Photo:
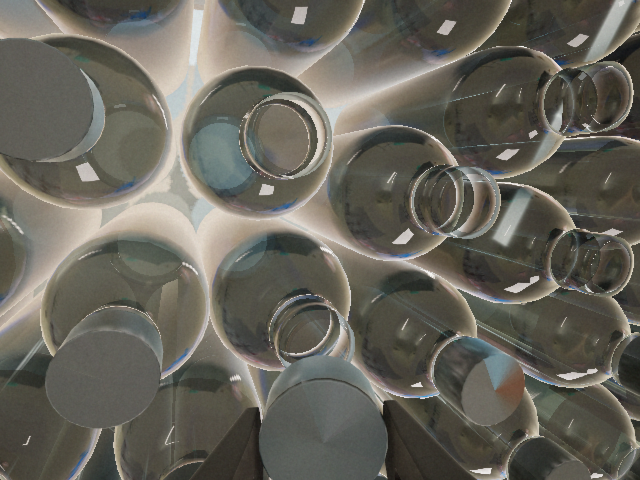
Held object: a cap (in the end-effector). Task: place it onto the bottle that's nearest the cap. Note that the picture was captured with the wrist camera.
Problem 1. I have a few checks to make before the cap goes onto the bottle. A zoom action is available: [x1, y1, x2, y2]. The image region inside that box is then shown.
[190, 220, 450, 480]
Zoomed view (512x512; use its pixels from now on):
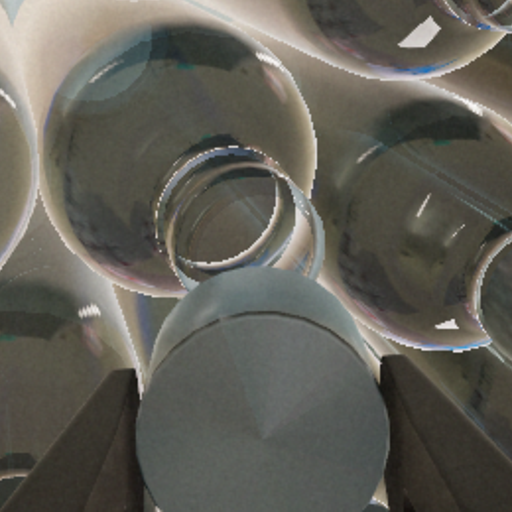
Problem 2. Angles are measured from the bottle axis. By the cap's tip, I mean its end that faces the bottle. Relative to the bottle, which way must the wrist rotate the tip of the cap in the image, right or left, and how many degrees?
Left, 16 degrees
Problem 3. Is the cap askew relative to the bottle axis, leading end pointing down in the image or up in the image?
down
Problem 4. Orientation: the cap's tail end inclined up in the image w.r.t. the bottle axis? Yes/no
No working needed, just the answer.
yes
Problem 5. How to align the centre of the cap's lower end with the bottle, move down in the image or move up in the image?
up
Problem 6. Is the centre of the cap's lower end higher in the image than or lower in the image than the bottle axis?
lower
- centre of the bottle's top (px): (256,254)
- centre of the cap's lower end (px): (259,373)
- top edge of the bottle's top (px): (256,181)
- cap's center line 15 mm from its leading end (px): (262,430)
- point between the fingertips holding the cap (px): (260,402)
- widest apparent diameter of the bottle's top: 153 px
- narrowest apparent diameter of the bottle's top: 135 px
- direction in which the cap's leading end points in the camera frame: [-0.02, -0.04, 1.00]
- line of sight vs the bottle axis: 28°
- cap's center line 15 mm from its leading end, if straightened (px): (299,442)
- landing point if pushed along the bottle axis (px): (204,280)
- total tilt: 18°
